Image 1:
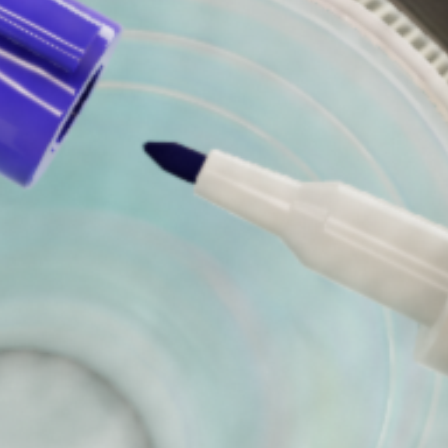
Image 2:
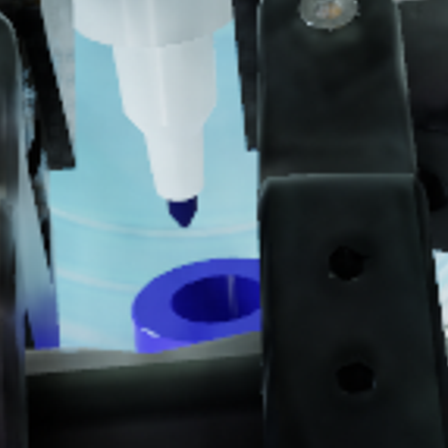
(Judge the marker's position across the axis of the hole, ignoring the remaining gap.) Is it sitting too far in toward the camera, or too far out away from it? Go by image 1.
Too far out away from it
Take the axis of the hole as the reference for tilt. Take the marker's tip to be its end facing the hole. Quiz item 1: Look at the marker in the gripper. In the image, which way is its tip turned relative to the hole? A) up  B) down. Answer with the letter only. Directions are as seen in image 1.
B
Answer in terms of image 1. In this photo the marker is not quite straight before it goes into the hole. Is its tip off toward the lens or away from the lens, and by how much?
Away from the lens, 8°
